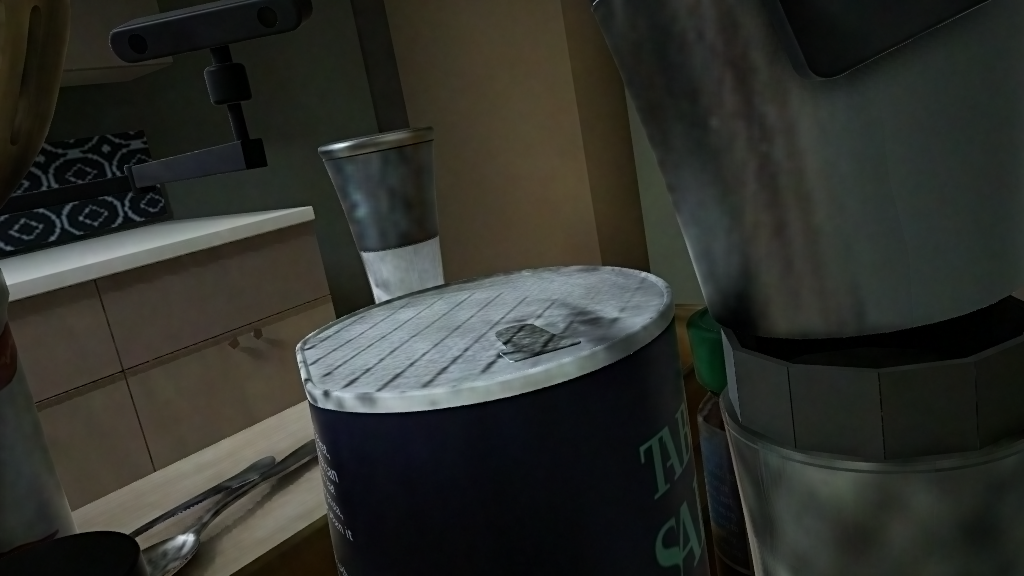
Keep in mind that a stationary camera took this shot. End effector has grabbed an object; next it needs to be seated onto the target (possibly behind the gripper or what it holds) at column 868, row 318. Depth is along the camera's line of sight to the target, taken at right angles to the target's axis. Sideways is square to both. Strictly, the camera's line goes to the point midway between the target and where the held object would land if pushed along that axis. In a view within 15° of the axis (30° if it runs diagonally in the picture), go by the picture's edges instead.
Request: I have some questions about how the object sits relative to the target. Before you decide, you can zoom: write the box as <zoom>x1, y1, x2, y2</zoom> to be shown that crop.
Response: <zoom>464, 0, 1024, 560</zoom>
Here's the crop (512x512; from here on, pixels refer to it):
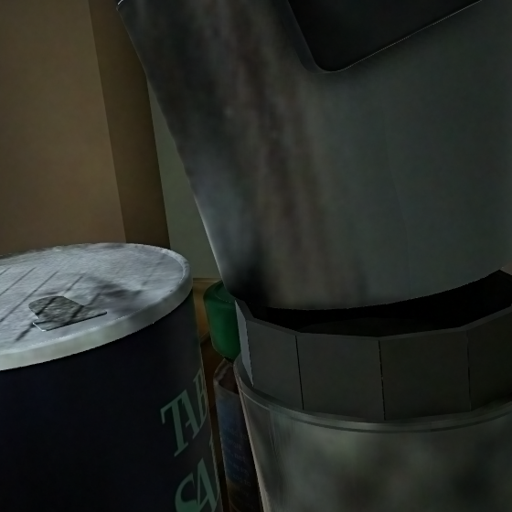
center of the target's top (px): (369, 291)
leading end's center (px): (359, 259)
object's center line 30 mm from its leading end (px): (330, 91)
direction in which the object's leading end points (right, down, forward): [0.26, 0.94, 0.21]
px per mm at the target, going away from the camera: 1.9
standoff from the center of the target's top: 3.4 mm
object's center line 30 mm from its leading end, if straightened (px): (346, 87)
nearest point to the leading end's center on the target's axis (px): (368, 271)
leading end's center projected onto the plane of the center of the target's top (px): (361, 277)
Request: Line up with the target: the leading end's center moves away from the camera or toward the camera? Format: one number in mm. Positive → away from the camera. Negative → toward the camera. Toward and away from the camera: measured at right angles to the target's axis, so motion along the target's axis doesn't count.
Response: -8.0
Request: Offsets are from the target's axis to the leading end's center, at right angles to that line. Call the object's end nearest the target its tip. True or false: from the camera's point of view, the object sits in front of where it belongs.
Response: False
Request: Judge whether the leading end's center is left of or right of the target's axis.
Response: left
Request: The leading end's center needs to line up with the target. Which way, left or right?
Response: right
